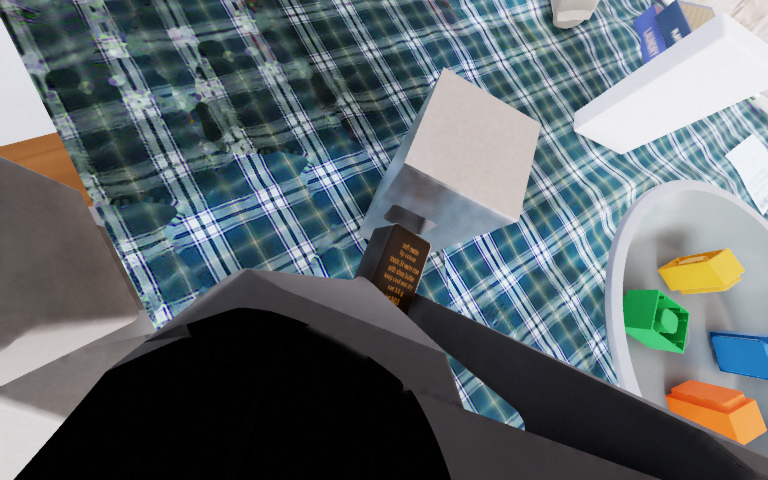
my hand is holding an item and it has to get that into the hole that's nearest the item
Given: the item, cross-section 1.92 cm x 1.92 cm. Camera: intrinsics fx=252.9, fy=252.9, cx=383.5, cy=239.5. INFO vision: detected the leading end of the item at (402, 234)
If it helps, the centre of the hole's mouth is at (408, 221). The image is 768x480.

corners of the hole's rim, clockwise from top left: (394, 203), (438, 224), (419, 235), (382, 218)
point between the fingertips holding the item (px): (382, 300)
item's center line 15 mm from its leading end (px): (390, 267)
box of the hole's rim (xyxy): [382, 203, 438, 235]
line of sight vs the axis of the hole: 68 deg
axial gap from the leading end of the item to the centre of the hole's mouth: 7.9 mm
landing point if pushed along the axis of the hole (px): (409, 218)
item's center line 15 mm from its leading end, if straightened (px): (390, 267)
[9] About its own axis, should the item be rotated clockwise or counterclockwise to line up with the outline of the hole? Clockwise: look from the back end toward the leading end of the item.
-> counterclockwise
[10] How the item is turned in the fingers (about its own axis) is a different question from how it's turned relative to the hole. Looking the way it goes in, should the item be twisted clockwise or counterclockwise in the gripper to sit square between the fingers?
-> It should be twisted counterclockwise in the gripper.
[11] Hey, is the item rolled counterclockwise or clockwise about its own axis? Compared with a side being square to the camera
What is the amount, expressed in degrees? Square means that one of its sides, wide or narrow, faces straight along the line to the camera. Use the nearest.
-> 30 deg clockwise
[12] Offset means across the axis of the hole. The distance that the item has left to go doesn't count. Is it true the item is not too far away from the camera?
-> Yes
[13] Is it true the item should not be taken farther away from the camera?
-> No
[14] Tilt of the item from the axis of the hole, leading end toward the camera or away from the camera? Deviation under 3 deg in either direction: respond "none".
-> none
